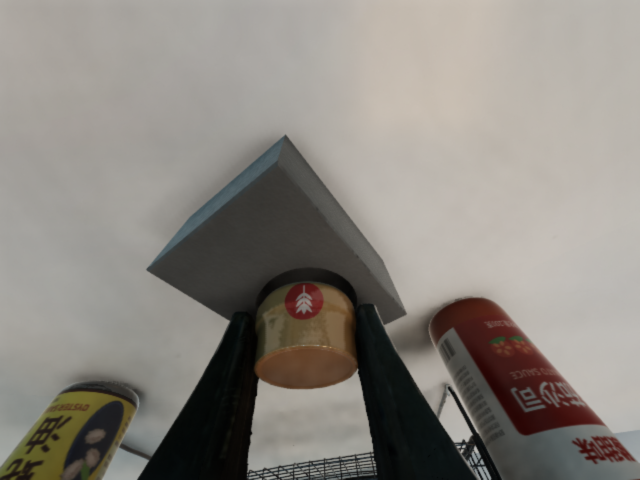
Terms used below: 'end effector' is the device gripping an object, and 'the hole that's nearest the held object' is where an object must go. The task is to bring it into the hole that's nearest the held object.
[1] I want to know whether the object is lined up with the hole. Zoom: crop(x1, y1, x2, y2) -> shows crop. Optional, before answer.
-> crop(200, 260, 380, 440)
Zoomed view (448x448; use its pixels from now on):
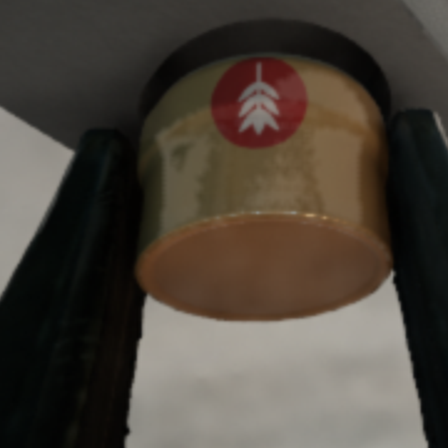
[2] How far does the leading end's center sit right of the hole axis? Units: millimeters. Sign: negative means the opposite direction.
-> 0
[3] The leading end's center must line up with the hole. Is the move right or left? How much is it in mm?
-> 0 mm
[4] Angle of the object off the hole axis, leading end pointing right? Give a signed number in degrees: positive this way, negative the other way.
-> 1
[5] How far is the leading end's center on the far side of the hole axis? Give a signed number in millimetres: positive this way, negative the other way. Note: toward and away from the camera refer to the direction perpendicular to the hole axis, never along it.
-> -2
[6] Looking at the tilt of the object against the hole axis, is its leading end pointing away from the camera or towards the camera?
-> towards
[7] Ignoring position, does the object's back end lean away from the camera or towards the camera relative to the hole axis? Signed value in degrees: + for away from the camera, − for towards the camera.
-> 5
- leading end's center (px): (265, 128)
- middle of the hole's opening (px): (267, 115)
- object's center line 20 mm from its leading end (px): (265, 265)
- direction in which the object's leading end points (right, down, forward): [-0.05, -0.63, 0.77]
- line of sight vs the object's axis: 56 degrees
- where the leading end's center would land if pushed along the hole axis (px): (264, 108)
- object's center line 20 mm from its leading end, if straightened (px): (267, 258)
